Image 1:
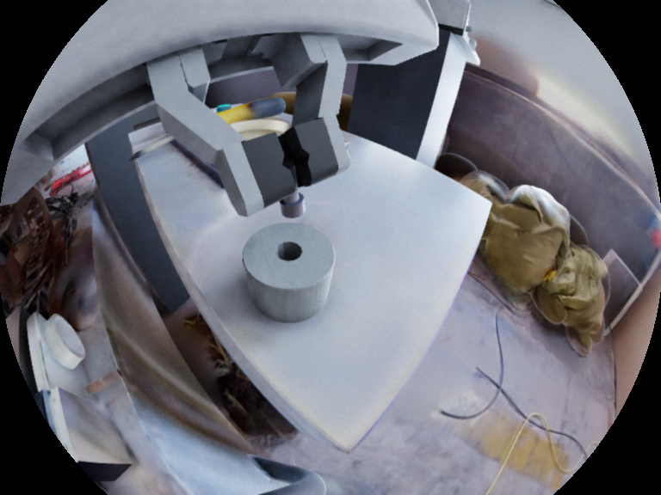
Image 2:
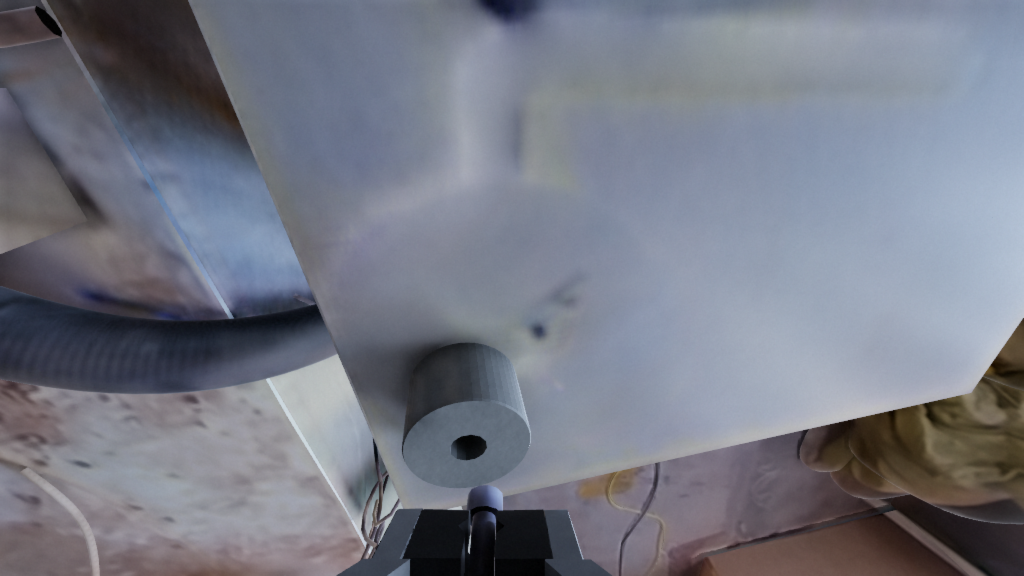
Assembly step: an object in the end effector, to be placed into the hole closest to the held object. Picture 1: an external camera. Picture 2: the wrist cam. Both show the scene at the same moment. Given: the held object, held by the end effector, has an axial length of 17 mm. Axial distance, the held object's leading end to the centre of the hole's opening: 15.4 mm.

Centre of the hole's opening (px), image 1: (288, 251)
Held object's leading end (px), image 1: (293, 210)
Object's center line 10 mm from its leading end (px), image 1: (289, 184)
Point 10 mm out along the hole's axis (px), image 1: (288, 229)
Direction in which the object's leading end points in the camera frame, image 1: [0.02, 0.67, 0.74]
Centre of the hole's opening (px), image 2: (468, 447)
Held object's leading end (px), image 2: (485, 496)
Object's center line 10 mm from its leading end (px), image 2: (482, 543)
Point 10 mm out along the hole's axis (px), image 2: (470, 482)
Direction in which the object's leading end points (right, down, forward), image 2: [-0.01, -0.43, 0.90]
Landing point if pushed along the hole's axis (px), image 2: (479, 440)
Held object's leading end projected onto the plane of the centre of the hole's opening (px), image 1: (292, 244)
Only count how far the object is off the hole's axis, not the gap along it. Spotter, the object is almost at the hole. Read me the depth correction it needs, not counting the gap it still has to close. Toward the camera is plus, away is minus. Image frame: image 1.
+4 mm
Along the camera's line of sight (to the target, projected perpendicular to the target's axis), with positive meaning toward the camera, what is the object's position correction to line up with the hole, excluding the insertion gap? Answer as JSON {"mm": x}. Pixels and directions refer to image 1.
{"mm": 4}
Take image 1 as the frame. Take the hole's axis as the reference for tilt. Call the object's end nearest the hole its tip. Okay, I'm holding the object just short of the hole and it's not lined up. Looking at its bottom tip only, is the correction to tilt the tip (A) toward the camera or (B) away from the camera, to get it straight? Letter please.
A
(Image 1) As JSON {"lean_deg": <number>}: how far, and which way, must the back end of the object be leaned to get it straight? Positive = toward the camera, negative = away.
{"lean_deg": -2.7}
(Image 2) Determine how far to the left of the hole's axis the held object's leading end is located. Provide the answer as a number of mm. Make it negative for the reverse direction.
-3
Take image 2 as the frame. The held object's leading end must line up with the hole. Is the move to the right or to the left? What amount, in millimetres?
3 mm left
